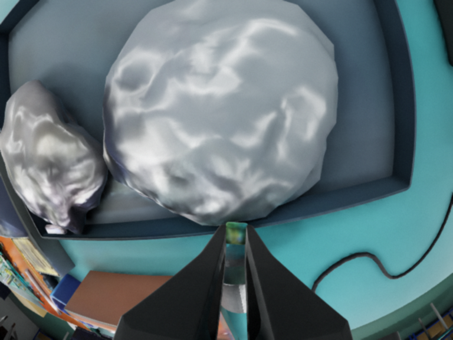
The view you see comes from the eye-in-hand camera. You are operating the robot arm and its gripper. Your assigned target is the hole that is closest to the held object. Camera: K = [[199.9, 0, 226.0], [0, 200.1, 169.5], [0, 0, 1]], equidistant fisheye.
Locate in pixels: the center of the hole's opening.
[236, 262]
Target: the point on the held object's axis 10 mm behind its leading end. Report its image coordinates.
[236, 229]
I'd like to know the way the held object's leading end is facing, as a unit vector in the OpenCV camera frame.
[-0.04, 0.94, 0.34]
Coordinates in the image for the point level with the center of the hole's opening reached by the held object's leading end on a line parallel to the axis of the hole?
[238, 258]
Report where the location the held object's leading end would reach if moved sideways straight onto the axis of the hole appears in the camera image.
[233, 247]
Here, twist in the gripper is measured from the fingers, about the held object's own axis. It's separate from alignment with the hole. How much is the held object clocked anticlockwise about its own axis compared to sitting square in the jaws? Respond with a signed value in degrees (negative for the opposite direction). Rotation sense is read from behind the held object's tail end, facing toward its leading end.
-1
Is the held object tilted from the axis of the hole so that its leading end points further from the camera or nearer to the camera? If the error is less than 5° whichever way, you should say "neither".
neither
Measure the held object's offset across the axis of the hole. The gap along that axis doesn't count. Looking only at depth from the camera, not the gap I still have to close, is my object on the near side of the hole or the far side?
It's on the far side.
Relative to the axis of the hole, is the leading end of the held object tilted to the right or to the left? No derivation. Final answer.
Left
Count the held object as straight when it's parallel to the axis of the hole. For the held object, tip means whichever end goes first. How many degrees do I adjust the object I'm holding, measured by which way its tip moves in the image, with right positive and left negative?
11°
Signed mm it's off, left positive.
-1.2 mm
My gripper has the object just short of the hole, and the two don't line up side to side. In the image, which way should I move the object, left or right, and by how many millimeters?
Left, 1.2 mm
